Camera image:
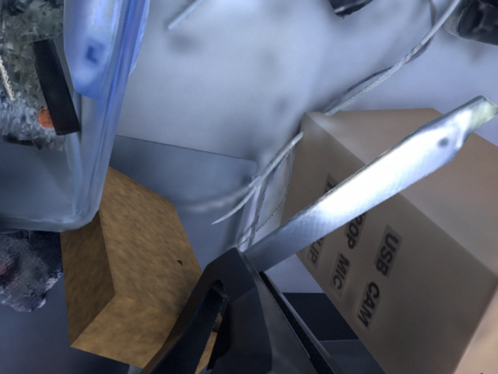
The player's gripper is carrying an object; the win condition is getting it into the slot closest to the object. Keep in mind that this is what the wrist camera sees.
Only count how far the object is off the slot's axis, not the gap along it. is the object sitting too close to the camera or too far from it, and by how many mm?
too far from the camera, 2.4 mm

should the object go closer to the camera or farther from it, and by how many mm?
closer to the camera, 2.4 mm

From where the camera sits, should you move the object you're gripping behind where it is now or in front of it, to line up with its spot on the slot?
In front

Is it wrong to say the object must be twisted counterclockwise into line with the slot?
No

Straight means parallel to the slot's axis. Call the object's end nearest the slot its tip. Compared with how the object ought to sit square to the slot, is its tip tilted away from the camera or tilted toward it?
Away from the camera

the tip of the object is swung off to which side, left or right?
left

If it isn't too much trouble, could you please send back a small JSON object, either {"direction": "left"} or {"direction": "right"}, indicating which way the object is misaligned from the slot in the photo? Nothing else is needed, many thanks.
{"direction": "left"}
